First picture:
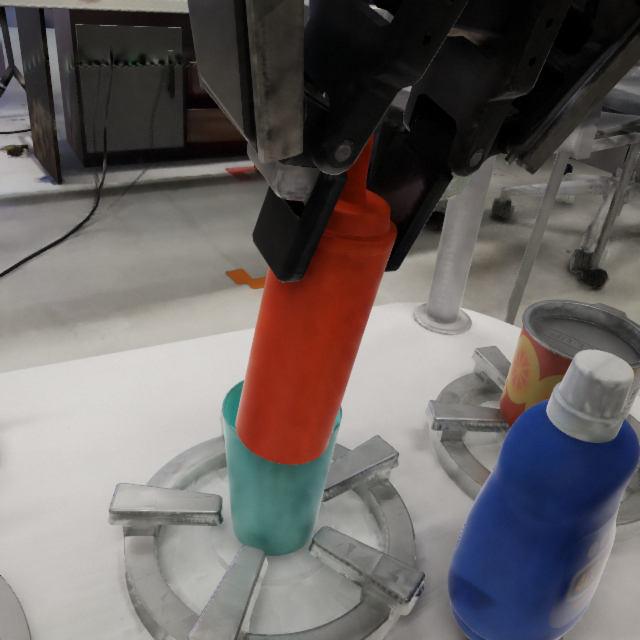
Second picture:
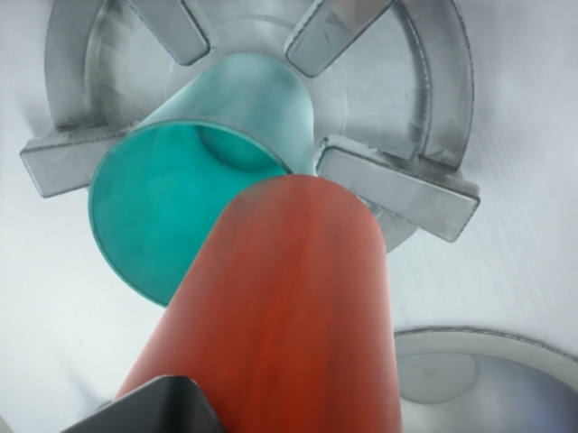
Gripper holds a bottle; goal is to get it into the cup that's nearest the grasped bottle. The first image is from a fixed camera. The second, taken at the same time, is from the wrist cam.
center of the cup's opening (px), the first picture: (282, 407)
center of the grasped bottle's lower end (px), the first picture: (282, 430)
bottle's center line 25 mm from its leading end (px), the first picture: (297, 376)
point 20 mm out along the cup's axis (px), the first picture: (285, 366)
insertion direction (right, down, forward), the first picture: [-0.09, 0.85, 0.51]
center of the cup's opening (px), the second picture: (198, 228)
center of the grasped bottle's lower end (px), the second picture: (297, 257)
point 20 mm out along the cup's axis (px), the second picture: (172, 285)
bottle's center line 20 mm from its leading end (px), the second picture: (286, 309)
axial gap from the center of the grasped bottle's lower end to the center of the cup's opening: 6.5 mm
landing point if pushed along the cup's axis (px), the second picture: (300, 240)
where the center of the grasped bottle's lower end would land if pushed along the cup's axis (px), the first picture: (281, 443)
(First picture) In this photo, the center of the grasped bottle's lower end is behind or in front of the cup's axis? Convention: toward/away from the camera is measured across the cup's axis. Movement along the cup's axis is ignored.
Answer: in front
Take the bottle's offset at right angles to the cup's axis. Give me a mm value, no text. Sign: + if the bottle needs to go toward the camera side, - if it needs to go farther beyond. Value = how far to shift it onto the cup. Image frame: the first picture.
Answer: -21.2
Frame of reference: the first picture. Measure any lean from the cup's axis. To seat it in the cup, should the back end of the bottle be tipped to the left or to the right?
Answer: left
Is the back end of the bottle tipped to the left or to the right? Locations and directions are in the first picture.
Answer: right
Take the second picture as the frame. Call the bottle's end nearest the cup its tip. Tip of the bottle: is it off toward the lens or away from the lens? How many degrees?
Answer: Away from the lens, 8°
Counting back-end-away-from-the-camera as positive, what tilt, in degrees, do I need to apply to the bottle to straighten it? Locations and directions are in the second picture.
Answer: 8 degrees
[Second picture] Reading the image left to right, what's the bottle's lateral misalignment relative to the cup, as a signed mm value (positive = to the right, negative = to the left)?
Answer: +20.7 mm
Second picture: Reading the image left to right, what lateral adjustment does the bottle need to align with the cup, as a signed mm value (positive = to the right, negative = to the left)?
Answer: -20.7 mm
